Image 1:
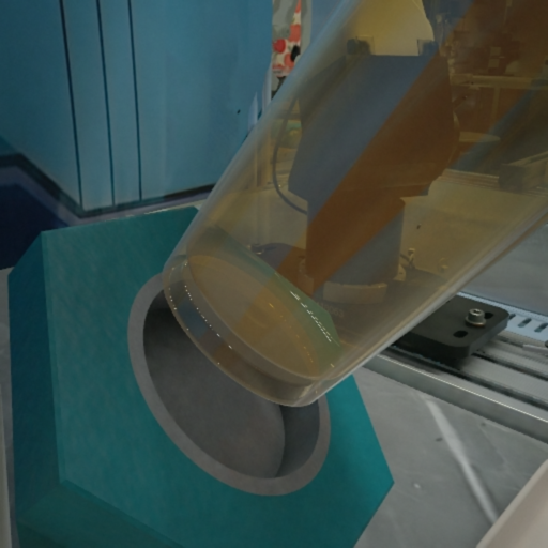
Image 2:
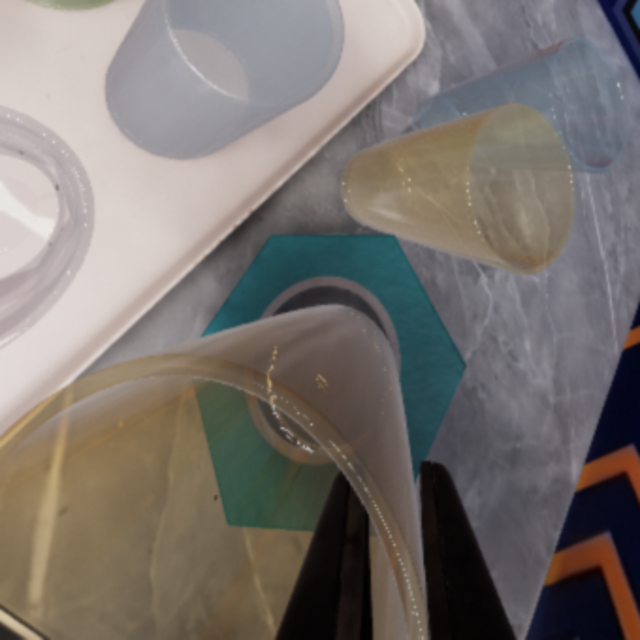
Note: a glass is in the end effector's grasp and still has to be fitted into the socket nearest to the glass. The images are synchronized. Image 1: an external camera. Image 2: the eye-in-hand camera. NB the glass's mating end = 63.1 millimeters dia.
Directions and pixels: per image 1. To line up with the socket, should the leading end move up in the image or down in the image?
Down
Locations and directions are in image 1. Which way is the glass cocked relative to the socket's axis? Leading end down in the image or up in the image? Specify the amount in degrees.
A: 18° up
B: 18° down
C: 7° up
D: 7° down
D
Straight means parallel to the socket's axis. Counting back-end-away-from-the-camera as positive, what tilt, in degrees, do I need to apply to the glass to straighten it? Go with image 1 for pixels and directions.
-11 degrees
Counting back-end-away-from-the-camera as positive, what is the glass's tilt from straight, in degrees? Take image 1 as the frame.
11 degrees
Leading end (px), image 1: (242, 328)
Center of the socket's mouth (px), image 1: (239, 370)
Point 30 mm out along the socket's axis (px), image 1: (306, 317)
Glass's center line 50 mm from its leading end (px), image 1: (359, 204)
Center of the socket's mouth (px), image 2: (321, 361)
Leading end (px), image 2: (331, 376)
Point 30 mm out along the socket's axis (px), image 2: (304, 363)
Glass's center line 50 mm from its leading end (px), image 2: (302, 423)
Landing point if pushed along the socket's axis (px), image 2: (335, 375)
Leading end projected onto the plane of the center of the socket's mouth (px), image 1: (223, 344)
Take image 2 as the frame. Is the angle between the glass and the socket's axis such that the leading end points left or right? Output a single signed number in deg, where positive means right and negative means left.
-1
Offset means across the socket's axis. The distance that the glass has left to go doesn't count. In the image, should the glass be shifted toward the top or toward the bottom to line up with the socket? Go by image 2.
Toward the top
